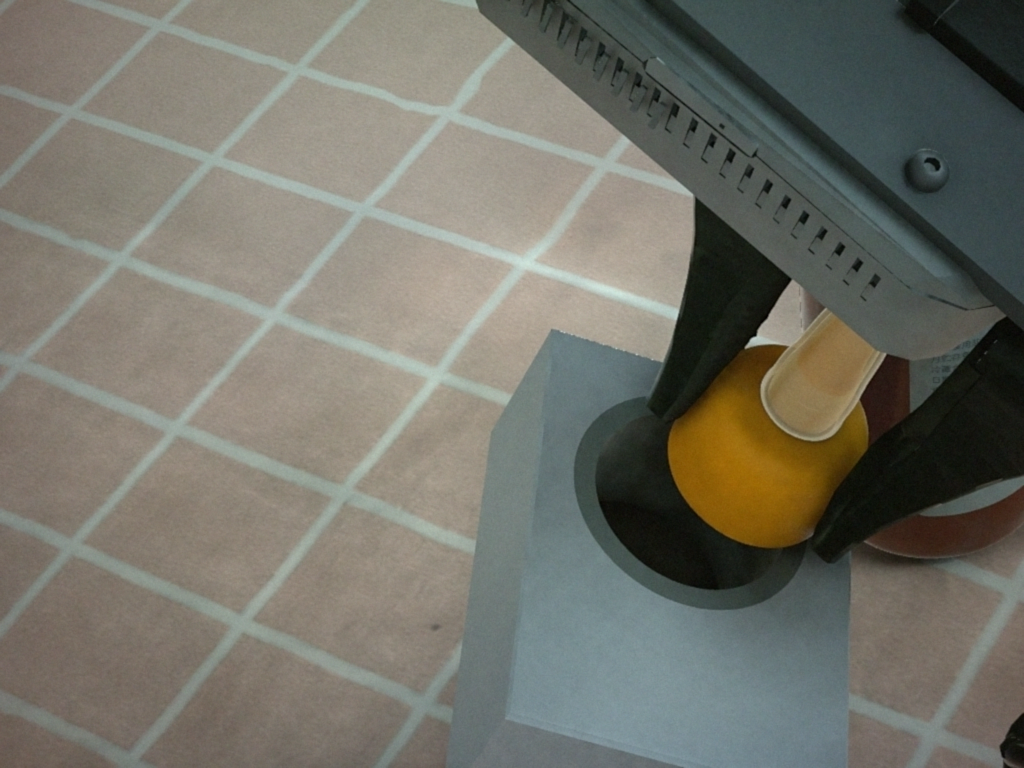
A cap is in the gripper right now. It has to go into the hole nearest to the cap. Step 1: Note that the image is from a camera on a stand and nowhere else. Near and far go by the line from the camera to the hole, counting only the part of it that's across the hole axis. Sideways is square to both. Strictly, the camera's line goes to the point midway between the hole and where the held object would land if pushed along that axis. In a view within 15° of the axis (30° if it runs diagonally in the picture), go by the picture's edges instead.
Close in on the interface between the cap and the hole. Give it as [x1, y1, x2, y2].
[410, 190, 980, 760]
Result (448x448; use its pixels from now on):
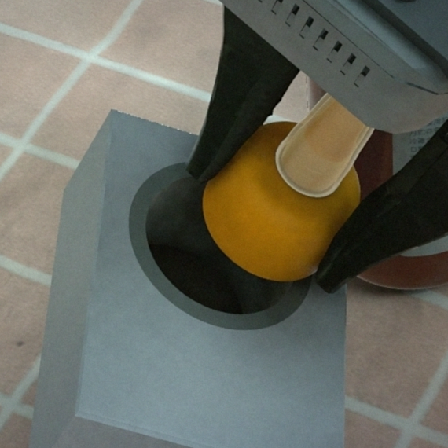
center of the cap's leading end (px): (266, 220)
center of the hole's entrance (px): (221, 243)
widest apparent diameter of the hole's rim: 163 px
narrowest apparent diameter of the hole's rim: 122 px
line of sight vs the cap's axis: 42°
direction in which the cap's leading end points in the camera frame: [-0.35, 0.55, 0.76]
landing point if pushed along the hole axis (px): (264, 223)
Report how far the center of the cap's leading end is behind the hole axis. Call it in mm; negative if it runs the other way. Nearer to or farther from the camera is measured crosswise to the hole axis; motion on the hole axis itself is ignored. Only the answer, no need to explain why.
12.6
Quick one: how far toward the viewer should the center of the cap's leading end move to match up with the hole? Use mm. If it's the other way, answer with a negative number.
12.6
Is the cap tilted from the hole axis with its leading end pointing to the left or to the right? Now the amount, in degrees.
left, 1°
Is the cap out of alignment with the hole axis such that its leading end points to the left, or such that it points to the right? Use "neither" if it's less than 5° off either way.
neither
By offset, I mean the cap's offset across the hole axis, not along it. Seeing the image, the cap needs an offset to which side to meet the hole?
The left
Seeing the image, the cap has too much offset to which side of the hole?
The right
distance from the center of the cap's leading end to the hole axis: 13.6 mm
